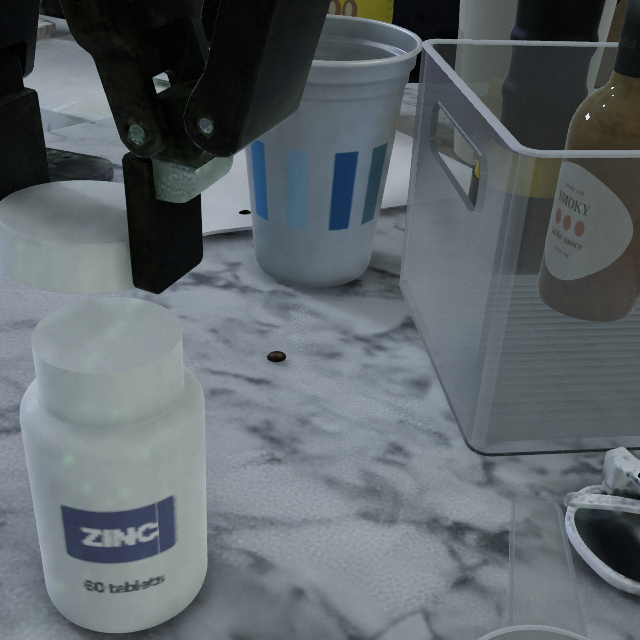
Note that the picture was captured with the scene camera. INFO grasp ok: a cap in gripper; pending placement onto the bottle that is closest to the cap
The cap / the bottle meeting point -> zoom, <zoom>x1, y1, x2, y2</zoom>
<zoom>0, 130, 280, 410</zoom>
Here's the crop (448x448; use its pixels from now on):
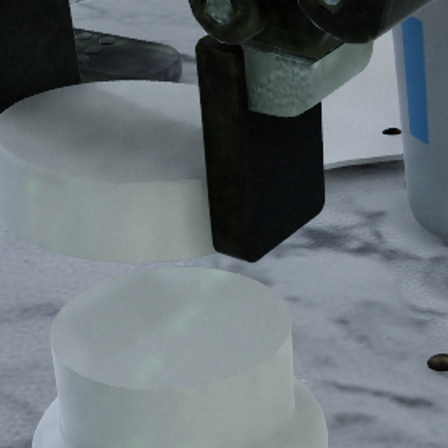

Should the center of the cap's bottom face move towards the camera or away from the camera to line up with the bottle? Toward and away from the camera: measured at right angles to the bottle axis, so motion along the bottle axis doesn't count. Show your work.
Lower end at (141, 201), bottle at (172, 323)
Gap along the axis ≈ 20.3 mm
Pushed straight on, it lands at (151, 304)
Its miss has a component of 20.1 px away from the camera
Scale that way ≈ 2.96 px/mm
Offset = 20.1 / 2.96 = 6.8 mm
=> Towards

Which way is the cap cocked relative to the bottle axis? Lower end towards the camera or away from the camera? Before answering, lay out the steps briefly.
If it were straight, the cap would be seen about 63° from end-on
It's seen about 66° from end-on
Its rear end leans 66 - 63 = 3° away from the camera, so its lower end points towards the camera
=> Towards

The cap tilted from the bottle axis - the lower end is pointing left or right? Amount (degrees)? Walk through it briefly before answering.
Lower end at (141, 201)
10 mm back along its center line: (140, 146)
If it were straight, that would be at (136, 147)
The difference has a component of 3.6 px right
At about 6.24 px/mm, that's 3.6 / 6.24 = 0.6 mm
Its rear end leans asin(0.6 / 10) = 3° that way, so its lower end points left
=> Left, 3°
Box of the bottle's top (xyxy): [49, 266, 290, 389]
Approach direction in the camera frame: [-0.05, 0.86, 0.51]
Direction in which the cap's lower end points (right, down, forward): [-0.09, 0.88, 0.46]
